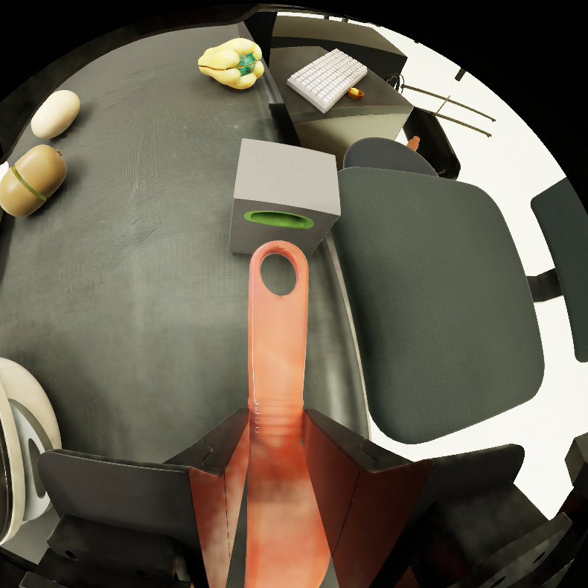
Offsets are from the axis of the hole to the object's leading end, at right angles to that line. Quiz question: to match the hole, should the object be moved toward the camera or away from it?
Away from it
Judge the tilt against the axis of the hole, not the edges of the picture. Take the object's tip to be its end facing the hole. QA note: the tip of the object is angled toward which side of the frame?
Left
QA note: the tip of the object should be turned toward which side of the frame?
Right
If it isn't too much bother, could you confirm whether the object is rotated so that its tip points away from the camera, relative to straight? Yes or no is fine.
No
